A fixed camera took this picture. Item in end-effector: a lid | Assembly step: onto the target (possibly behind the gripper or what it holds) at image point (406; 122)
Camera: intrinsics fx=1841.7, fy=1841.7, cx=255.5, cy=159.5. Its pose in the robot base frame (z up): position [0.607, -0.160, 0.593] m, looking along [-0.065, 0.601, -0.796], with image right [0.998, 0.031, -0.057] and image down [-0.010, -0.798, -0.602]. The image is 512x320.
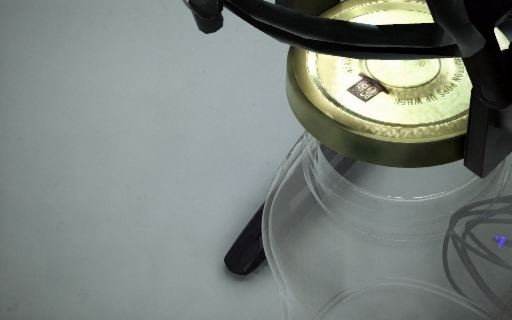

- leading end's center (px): (401, 88)
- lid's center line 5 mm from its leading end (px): (402, 75)
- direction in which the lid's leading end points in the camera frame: [-0.01, 0.72, 0.69]
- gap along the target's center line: 10 mm
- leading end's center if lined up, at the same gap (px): (407, 100)
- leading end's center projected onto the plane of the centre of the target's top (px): (401, 109)
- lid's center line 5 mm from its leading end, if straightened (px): (401, 77)
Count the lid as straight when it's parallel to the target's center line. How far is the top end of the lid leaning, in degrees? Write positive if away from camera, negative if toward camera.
+9°
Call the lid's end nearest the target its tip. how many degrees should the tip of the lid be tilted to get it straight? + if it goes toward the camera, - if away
-9°
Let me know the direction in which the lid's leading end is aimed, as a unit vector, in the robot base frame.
[-0.06, -0.16, -0.99]
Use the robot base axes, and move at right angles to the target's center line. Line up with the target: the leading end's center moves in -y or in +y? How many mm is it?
-y, 5 mm
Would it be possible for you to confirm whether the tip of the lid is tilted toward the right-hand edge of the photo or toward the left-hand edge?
It is tilted toward the left-hand edge.
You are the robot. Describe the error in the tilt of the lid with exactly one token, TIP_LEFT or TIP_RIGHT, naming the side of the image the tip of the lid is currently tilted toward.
TIP_LEFT
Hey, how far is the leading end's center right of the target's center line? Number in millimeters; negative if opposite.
-2
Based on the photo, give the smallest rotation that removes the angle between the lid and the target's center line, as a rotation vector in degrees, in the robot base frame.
[9, -3, 0]
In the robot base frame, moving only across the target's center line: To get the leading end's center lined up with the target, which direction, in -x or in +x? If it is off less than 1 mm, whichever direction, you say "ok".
+x
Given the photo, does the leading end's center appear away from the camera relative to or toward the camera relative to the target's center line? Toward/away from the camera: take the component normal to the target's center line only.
away
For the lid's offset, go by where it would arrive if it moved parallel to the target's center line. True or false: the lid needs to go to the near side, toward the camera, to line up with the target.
True
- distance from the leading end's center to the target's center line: 5 mm
